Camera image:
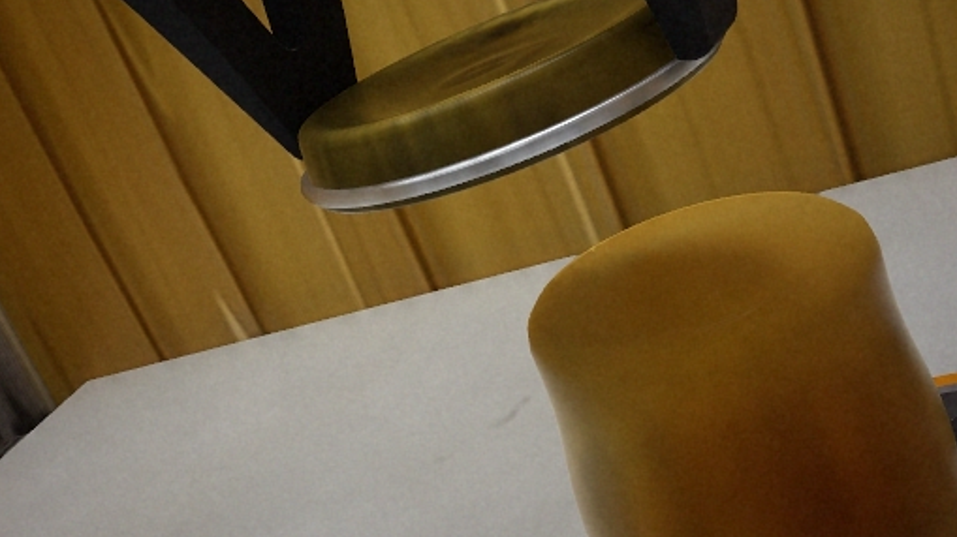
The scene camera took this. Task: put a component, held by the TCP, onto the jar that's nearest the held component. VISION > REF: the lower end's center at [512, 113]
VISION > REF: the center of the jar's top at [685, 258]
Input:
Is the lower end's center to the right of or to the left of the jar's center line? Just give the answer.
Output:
left

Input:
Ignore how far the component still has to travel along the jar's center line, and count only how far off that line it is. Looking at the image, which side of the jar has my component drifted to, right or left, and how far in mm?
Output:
Left, 15.5 mm

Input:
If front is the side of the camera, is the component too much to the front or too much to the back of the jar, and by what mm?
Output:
Too much to the front, 8.6 mm.

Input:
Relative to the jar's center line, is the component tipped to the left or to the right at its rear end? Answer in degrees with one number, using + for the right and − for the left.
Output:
-1

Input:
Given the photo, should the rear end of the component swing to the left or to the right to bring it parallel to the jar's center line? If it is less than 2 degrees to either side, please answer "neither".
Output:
neither

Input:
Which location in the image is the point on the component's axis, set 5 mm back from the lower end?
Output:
[498, 79]

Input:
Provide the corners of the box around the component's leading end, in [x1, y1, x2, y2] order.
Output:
[310, 23, 729, 218]

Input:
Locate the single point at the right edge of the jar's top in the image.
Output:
[848, 202]

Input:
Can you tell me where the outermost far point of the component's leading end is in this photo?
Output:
[508, 72]

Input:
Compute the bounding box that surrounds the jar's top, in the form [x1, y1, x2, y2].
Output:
[530, 187, 856, 344]

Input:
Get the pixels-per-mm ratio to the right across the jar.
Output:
7.0

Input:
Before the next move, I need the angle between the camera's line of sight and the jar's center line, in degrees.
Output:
68

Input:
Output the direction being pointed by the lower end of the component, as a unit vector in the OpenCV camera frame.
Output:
[0.38, 0.88, 0.28]

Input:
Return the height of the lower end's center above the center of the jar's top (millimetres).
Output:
30.8

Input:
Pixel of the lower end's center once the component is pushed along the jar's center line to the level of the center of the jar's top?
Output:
[589, 316]
